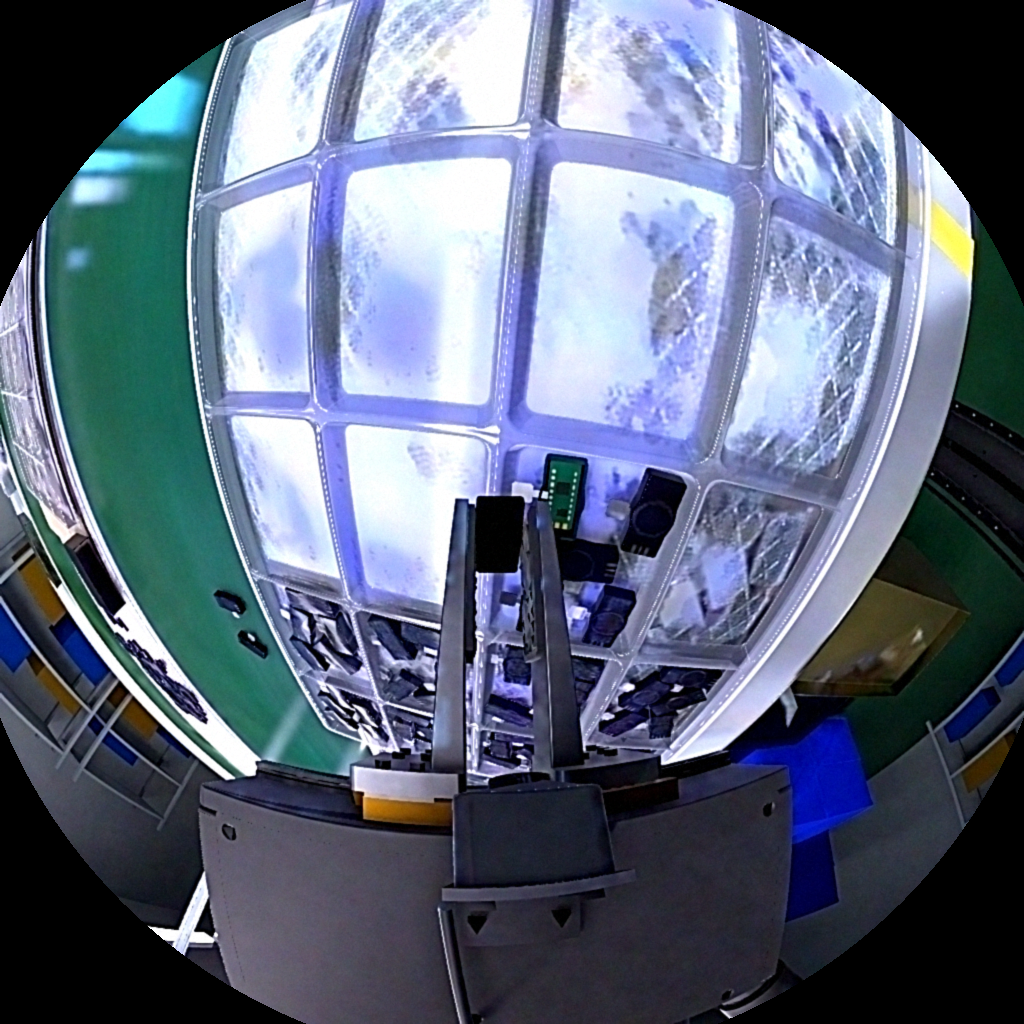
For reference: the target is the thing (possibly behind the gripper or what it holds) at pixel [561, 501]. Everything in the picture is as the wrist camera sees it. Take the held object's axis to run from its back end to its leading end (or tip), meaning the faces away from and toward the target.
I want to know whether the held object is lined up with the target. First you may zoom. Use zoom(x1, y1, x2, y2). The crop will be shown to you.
zoom(370, 390, 620, 640)
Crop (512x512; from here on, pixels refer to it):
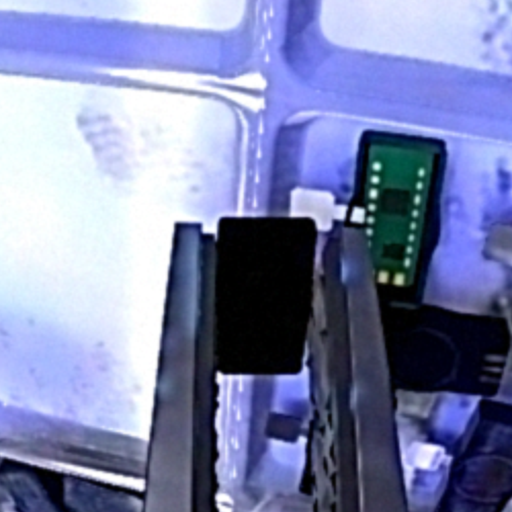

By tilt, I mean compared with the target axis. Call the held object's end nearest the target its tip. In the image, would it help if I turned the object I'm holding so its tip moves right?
Yes

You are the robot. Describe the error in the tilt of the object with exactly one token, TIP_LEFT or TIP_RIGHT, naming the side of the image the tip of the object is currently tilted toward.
TIP_LEFT

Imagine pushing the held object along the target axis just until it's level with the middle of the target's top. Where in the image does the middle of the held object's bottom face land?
(280, 245)

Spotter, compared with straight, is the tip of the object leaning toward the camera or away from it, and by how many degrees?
Toward the camera, 6°

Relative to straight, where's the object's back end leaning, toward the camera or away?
It's leaning away from the camera.

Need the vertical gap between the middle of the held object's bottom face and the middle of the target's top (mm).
17

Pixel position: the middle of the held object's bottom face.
(262, 297)

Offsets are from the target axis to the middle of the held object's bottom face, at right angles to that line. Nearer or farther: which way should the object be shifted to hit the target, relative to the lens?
Nearer

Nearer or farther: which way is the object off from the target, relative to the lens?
Farther

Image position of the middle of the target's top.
(392, 228)

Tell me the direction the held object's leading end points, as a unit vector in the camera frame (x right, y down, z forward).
[-0.06, -0.63, 0.77]
